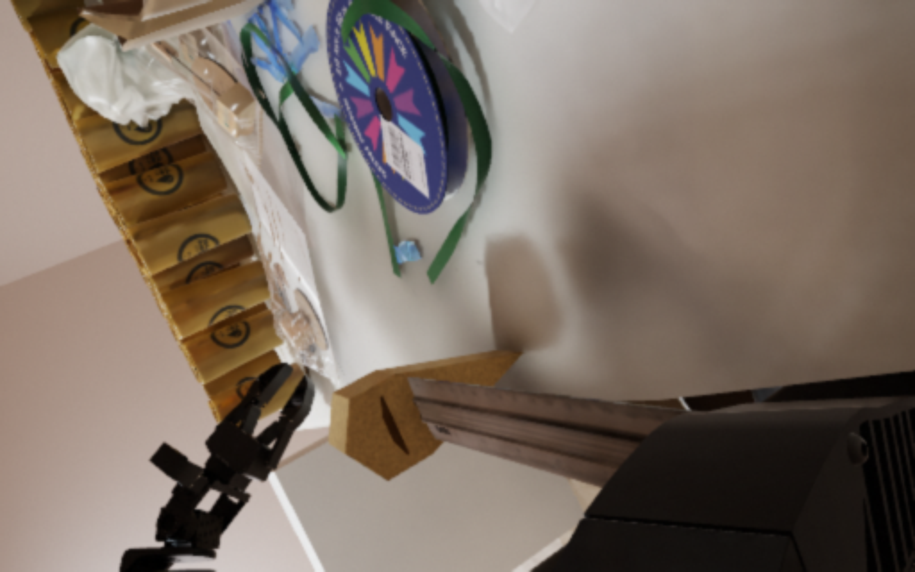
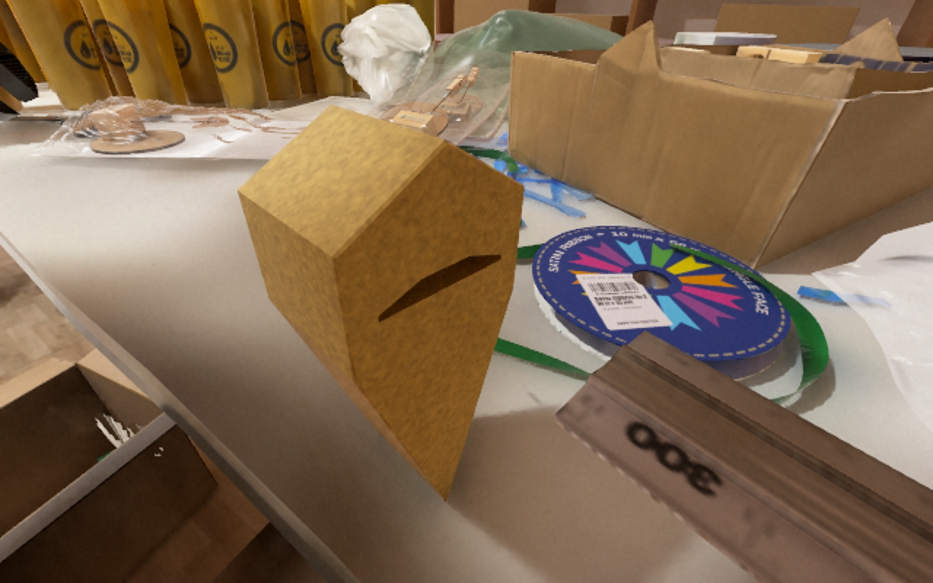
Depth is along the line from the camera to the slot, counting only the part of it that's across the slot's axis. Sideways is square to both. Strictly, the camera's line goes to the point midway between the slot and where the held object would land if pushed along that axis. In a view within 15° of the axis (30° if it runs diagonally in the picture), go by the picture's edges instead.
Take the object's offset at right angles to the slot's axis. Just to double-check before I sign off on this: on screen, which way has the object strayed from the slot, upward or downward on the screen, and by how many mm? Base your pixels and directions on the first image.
Upward, 12.4 mm

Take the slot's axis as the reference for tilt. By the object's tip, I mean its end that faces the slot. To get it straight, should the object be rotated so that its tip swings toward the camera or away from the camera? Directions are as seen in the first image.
Away from the camera

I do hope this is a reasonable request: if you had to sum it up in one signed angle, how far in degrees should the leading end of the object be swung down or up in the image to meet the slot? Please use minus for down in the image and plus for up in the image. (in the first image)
+1.8°
